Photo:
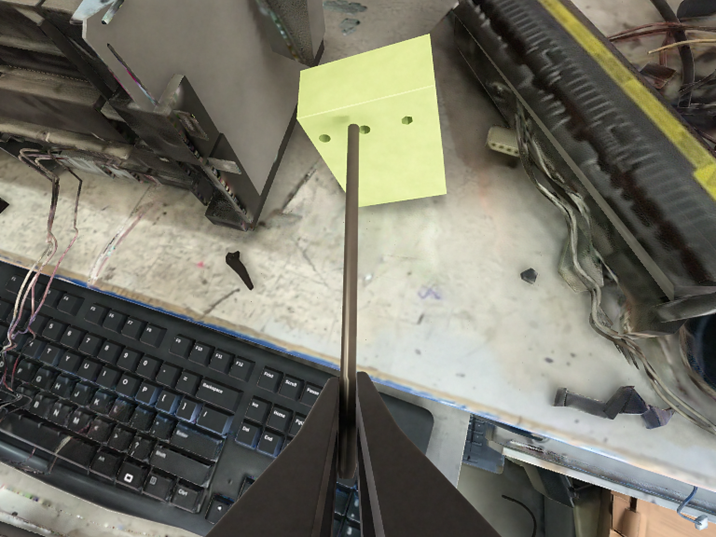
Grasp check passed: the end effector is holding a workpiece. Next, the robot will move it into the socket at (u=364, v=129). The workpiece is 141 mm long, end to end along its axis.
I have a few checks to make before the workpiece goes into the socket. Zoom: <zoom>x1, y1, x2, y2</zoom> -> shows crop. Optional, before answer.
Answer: <zoom>290, 70, 400, 180</zoom>
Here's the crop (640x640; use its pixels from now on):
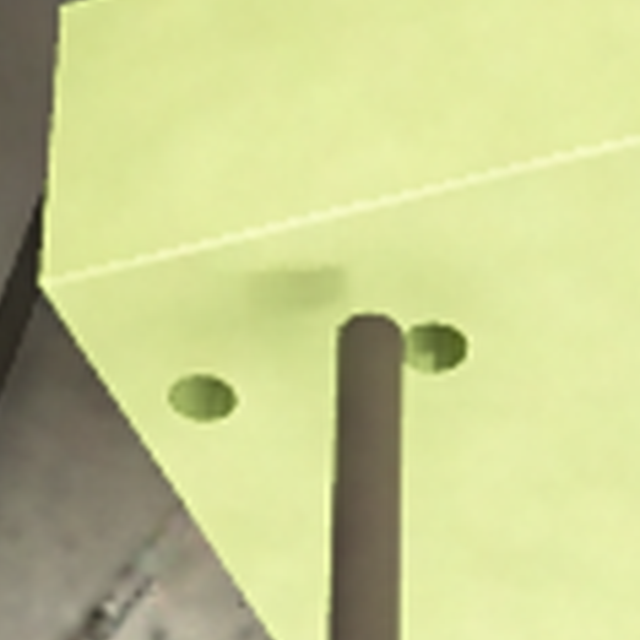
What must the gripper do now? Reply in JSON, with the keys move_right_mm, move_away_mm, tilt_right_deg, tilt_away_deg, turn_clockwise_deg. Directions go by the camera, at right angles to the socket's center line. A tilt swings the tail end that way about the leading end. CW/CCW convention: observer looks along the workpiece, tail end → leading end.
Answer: {"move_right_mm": 5.3, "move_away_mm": 9.9, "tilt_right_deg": 0, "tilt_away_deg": 4, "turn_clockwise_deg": 0}
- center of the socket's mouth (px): (433, 348)
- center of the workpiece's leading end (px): (370, 338)
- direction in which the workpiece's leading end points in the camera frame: [0.01, -0.92, 0.38]
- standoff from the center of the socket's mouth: 7.7 mm
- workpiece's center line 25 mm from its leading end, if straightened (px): (367, 604)
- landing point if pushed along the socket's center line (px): (371, 261)
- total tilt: 4 degrees
